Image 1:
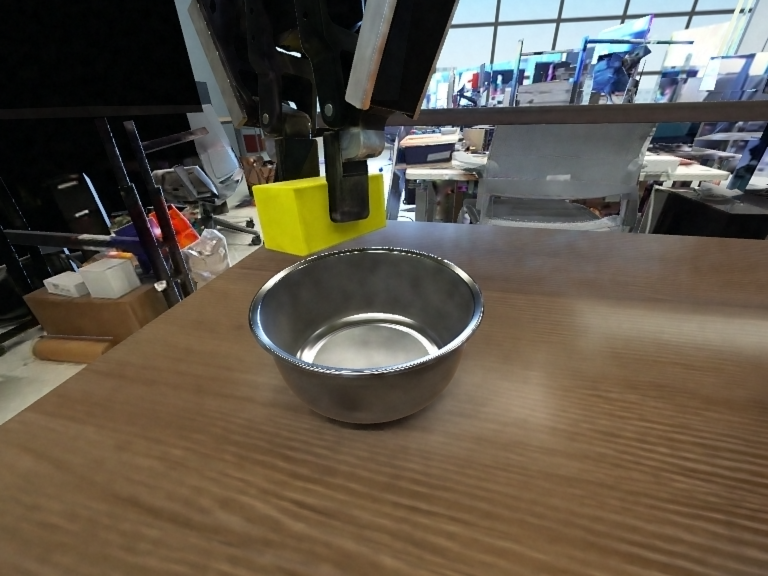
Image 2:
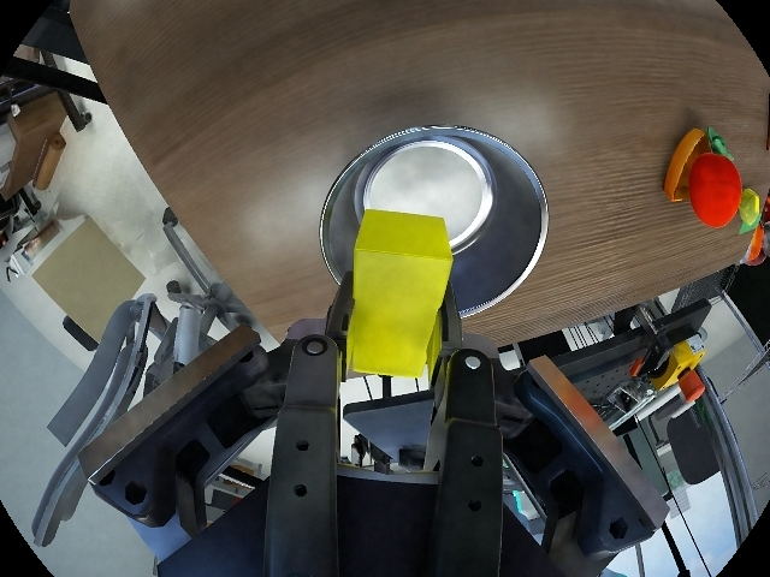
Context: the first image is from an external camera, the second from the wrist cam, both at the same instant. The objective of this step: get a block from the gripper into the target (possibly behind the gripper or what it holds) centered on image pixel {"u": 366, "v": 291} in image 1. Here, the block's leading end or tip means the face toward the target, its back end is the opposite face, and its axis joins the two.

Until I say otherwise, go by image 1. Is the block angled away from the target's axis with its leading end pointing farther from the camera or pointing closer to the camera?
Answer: Closer
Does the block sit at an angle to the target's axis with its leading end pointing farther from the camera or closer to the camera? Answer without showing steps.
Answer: Closer
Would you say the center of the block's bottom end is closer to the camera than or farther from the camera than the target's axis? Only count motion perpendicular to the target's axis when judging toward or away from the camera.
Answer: Farther
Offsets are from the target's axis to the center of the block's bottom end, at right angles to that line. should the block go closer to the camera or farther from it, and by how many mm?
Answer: closer to the camera, 15.5 mm
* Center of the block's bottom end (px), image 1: [330, 237]
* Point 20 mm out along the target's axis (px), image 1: [364, 256]
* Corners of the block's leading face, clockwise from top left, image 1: [264, 248], [349, 223], [387, 228], [304, 257]
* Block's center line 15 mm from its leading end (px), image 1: [327, 208]
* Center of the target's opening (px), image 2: [439, 245]
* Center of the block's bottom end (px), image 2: [397, 276]
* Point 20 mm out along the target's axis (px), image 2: [446, 270]
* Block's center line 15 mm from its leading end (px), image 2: [395, 299]
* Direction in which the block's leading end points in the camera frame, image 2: [0.07, -0.61, 0.79]
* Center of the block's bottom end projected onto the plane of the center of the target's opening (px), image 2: [394, 242]
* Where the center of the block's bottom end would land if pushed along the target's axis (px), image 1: [335, 280]
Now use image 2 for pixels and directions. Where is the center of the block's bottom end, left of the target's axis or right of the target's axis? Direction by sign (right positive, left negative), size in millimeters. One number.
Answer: -21.6
